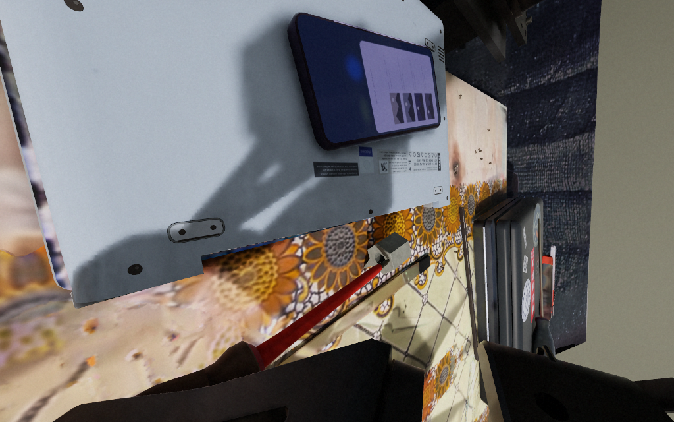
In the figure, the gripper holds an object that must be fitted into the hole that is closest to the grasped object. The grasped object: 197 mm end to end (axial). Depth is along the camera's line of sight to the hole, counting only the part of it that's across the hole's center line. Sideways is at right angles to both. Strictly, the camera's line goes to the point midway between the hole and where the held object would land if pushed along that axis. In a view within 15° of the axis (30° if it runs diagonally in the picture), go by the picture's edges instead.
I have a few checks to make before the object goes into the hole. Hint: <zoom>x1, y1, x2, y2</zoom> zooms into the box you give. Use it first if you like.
<zoom>320, 210, 420, 310</zoom>
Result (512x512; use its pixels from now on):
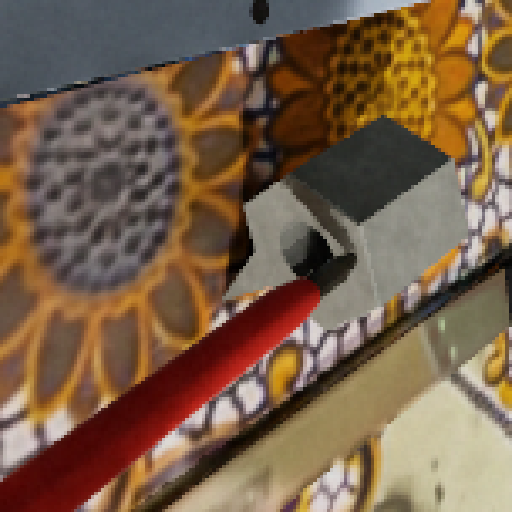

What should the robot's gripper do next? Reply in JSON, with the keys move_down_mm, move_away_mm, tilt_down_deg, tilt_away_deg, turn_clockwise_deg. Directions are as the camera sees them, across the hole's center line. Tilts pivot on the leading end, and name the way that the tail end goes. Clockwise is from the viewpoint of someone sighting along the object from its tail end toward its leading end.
{"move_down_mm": -4.5, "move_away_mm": 9.6, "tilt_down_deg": 1, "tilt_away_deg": 10, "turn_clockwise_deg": 0}

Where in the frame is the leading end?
(355, 255)

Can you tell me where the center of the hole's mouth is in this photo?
(307, 254)

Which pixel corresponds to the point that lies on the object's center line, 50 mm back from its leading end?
(142, 405)

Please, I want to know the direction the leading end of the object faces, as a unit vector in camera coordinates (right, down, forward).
[0.69, -0.19, 0.69]

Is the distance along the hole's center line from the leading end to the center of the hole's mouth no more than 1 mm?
Yes

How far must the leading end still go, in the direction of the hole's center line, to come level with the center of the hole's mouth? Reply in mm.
0.3 mm

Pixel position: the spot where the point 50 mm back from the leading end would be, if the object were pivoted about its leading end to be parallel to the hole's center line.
(116, 432)

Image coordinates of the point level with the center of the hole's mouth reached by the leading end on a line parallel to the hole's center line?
(357, 254)
